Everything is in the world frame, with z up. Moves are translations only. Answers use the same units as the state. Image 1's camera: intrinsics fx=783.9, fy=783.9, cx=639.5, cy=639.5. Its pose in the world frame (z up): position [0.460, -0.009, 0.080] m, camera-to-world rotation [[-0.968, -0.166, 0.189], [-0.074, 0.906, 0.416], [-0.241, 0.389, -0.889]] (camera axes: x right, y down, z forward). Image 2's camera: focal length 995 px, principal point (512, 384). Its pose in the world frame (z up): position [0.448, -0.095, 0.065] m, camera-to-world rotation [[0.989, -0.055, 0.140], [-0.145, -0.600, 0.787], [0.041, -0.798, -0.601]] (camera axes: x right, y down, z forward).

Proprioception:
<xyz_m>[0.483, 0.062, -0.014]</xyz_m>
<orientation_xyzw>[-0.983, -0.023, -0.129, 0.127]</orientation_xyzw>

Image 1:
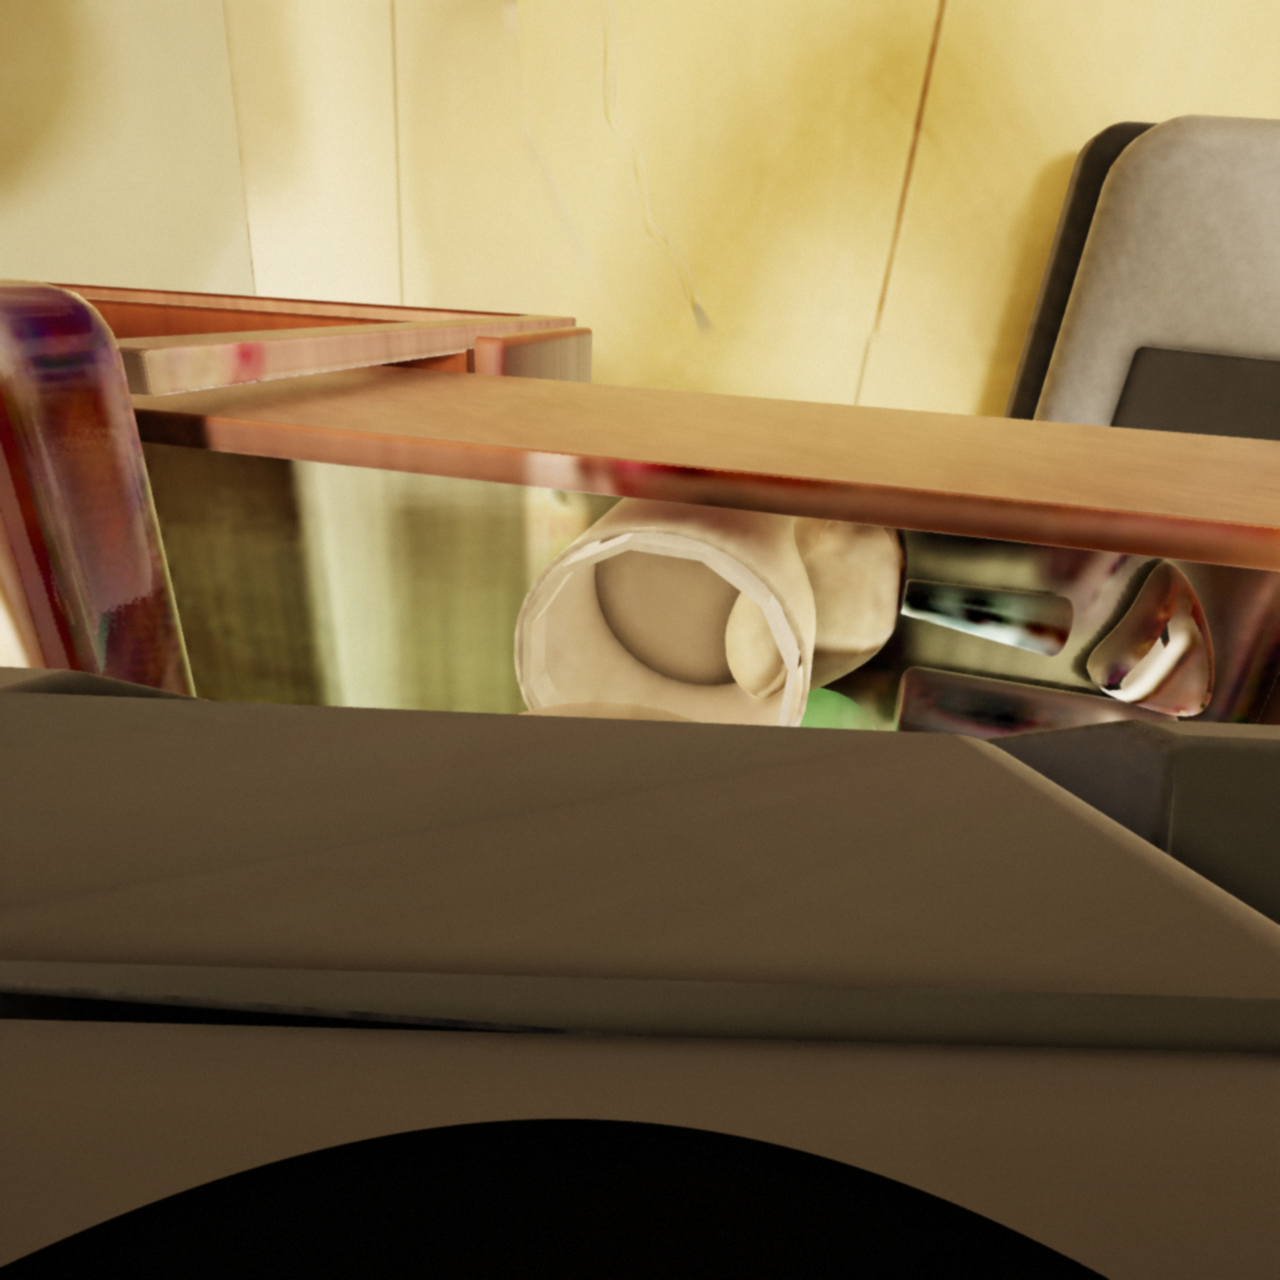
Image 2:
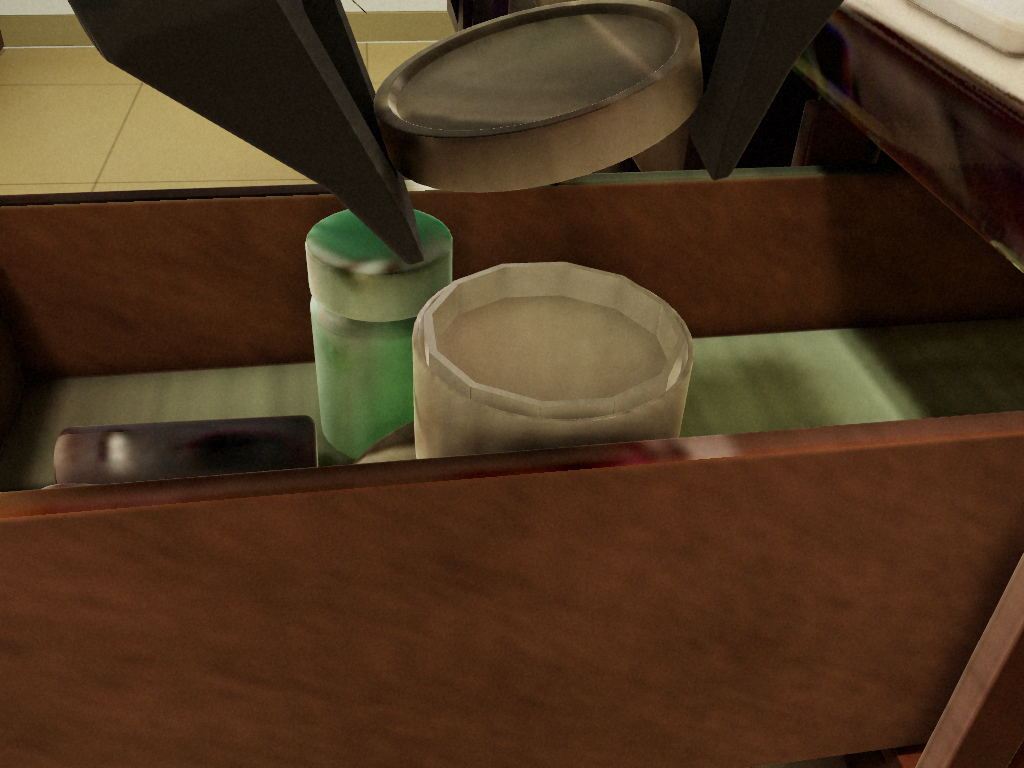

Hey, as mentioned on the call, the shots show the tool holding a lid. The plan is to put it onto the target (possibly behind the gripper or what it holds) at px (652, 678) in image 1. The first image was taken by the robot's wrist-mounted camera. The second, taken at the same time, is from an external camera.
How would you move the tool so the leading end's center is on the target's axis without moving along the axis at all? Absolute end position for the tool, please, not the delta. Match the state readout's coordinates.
[0.485, 0.051, -0.014]
